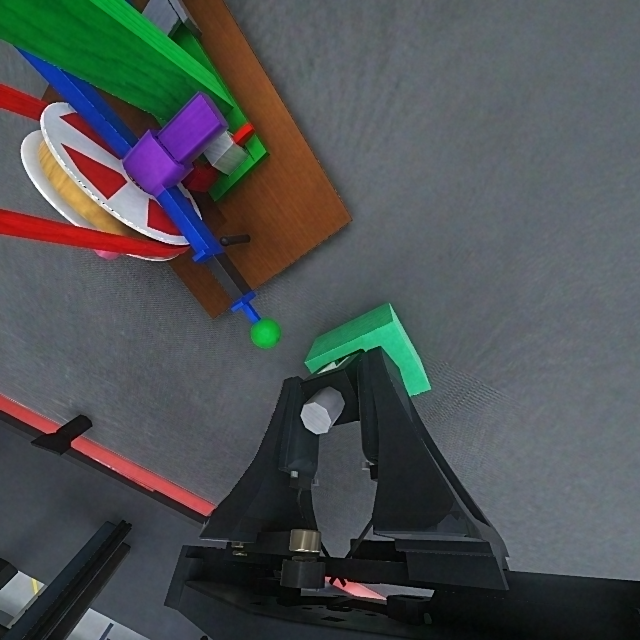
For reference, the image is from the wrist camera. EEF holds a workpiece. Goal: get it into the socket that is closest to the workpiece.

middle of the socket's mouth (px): (352, 373)
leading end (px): (349, 378)
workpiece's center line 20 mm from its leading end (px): (337, 392)
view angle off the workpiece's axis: 29 deg
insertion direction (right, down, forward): [0.19, -0.36, 0.91]
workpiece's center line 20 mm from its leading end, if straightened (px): (346, 400)
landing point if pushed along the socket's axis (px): (351, 370)

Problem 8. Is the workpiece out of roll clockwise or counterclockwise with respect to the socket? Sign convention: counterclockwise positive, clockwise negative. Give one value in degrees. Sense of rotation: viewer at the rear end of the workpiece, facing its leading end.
-2

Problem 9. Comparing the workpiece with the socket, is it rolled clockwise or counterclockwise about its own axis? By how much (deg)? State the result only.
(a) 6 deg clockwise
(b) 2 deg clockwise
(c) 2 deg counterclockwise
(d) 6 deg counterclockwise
b

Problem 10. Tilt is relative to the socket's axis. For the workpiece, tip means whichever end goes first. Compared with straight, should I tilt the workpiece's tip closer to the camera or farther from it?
Closer to the camera.

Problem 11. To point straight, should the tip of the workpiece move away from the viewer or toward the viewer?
toward

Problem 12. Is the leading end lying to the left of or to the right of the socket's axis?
left

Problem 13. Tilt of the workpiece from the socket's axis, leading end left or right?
right

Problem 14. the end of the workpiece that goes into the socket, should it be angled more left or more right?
left

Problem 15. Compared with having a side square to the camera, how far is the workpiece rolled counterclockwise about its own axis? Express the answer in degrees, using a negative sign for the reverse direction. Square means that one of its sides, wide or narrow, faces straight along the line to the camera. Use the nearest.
-28

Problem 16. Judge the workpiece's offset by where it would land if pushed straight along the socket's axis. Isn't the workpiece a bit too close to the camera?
Yes

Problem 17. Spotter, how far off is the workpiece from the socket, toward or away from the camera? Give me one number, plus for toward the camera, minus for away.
+2 mm
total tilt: 18 deg
